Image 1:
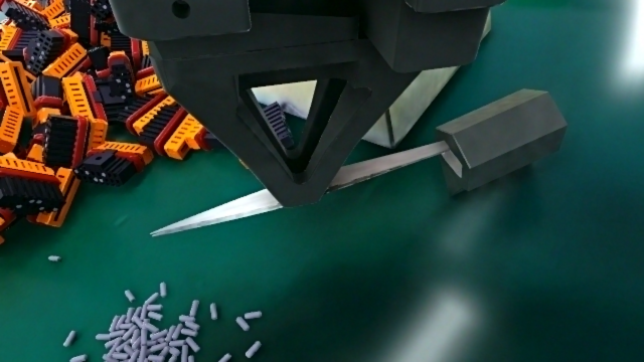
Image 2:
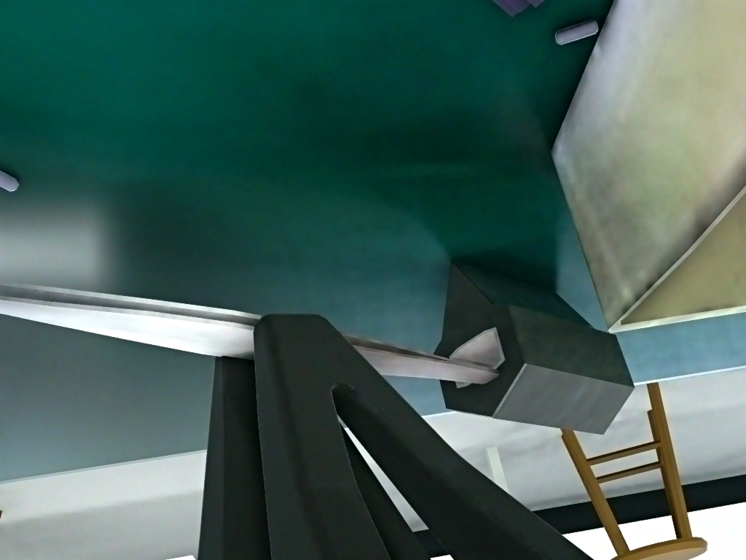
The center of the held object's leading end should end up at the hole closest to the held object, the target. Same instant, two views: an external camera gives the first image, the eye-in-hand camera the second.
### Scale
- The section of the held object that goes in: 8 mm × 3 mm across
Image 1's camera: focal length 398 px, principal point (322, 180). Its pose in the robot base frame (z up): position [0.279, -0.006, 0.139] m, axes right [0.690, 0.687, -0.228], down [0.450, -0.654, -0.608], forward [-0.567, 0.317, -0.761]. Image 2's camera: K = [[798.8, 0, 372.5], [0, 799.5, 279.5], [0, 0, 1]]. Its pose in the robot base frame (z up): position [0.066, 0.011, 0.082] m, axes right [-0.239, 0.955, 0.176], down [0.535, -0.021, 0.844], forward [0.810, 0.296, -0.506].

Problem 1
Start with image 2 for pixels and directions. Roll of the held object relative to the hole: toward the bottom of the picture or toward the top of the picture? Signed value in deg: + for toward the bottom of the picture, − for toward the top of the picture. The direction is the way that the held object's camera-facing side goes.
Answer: -2

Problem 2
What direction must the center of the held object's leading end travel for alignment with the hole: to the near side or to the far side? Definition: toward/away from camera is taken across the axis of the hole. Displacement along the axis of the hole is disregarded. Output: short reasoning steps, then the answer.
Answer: Image 2: leading end at (490, 376), hole at (476, 358)
Image 1: leading end at (446, 145), hole at (451, 159)
Let g be the gap along the axis, d the offset away from image 2's camera, and s the offset downward in image 2
s ≈ 3.5 mm
In image 2 it looks -3.9 mm out along the axis: 0.69 g + 0.72 d - 0.01 s = -3.9
In image 1 it looks -5.7 mm across the axis (down is positive): 1.0 d - 0.03 s = -5.7
Solving: g = 0.2 mm, d = -5.6 mm
Answer: Far side

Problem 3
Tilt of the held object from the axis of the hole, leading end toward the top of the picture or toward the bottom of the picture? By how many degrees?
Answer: Up, 1 deg

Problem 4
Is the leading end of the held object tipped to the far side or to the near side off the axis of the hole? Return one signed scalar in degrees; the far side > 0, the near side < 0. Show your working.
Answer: If it were straight, the held object would be seen about 43° from end-on
It's seen about 36° from end-on
Its back end leans 43 - 36 = 7° to the near side, so its leading end points to the far side
Answer: +7

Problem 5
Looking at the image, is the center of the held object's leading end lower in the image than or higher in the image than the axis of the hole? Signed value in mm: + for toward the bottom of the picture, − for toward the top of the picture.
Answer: +3.5

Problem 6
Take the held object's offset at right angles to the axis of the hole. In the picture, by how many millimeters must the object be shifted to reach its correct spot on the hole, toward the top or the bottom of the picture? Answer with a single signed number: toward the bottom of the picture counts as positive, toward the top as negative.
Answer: -3.5 mm

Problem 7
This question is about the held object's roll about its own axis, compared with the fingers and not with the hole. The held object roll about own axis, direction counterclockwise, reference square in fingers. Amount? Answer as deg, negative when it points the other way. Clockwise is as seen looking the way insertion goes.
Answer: -3

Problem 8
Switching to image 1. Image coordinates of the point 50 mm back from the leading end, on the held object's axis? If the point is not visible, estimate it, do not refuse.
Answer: (328, 181)

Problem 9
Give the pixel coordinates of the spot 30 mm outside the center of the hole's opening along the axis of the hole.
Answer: (384, 188)

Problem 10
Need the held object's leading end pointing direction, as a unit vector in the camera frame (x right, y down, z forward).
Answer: [0.96, -0.29, 0.05]

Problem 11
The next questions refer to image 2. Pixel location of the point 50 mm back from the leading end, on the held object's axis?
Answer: (326, 350)

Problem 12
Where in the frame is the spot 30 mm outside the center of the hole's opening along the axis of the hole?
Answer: (376, 336)

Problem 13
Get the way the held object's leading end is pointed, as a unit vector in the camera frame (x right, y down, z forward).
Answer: [0.69, 0.18, 0.70]

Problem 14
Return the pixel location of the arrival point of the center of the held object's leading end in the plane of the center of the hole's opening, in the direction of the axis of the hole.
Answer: (491, 377)

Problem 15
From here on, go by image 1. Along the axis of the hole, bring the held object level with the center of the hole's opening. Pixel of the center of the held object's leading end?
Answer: (447, 145)

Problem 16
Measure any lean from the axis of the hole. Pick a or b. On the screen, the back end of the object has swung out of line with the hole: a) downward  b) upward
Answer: b
